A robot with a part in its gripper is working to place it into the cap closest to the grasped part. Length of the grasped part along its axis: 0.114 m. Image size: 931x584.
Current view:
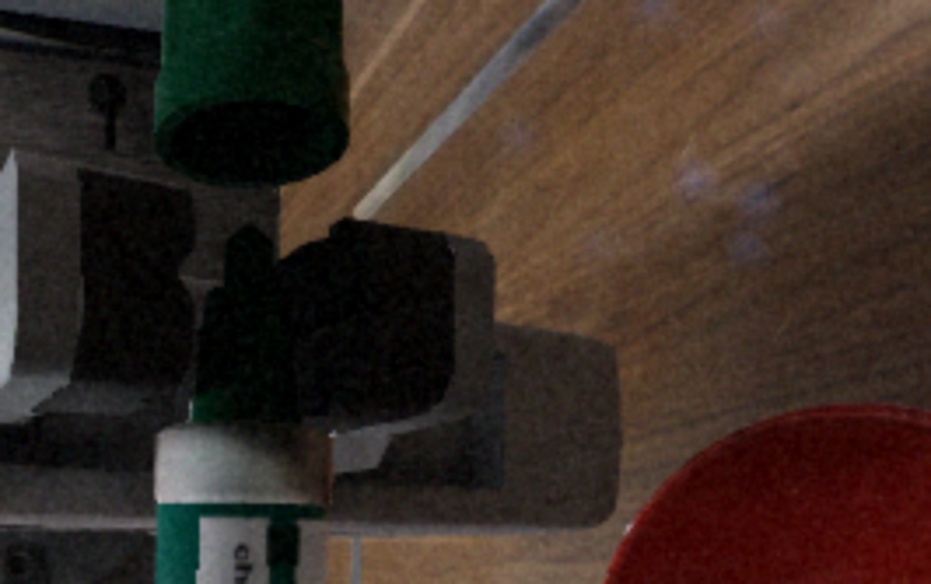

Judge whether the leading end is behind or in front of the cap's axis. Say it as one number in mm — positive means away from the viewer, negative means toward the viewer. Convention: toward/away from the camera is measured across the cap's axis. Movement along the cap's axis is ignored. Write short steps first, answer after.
Leading end at (249, 221), cap at (251, 145)
Gap along the axis ≈ 5.7 mm
Pushed straight in, it lands at (249, 162)
Its miss has a component of 17.3 px away from the viewer
Scale that way ≈ 5.27 px/mm
Offset = 17.3 / 5.27 = 3.3 mm
Final answer: 3.3

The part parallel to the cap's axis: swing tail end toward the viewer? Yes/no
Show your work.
If it were straight, the part would be seen about 68° from end-on
It's seen about 69° from end-on
Its tail end leans 69 - 68 = 1° away from the viewer, so its leading end points toward the viewer
Final answer: Yes
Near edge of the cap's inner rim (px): (251, 99)
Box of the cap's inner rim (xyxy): [169, 99, 333, 182]
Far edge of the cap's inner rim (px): (250, 182)
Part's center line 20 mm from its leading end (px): (244, 432)
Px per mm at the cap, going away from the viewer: 5.5
